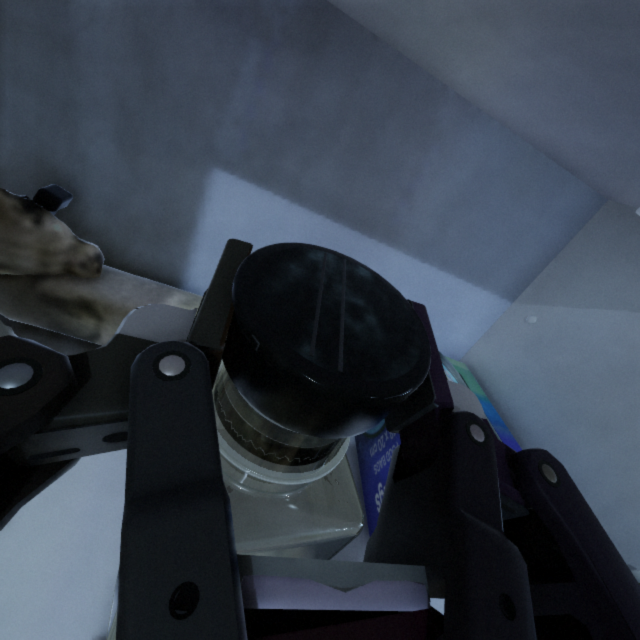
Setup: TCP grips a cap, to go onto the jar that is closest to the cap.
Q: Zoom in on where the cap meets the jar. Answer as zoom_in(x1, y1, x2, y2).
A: zoom_in(130, 200, 470, 540)
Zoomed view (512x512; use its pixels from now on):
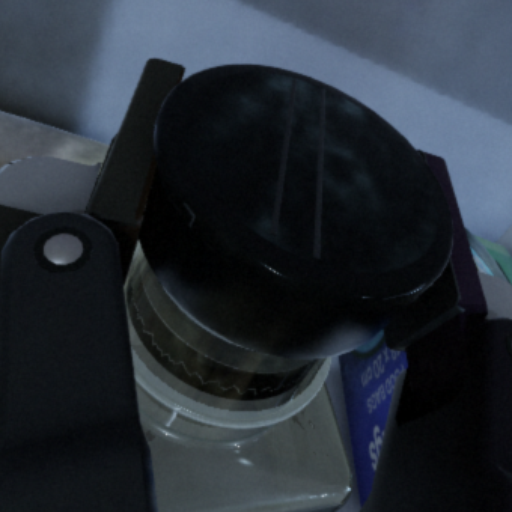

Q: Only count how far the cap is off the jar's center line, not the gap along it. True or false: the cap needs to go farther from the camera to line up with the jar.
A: True

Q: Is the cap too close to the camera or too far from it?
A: Too close

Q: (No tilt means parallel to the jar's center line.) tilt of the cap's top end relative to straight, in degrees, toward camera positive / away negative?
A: +9.9°

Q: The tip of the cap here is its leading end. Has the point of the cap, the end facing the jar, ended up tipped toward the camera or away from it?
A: Away from it
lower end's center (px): (277, 225)
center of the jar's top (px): (254, 260)
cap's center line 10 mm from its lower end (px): (297, 192)
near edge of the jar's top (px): (208, 340)
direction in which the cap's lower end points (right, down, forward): [-0.39, 0.68, 0.63]
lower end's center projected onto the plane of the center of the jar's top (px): (250, 271)
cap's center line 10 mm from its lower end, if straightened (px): (299, 187)
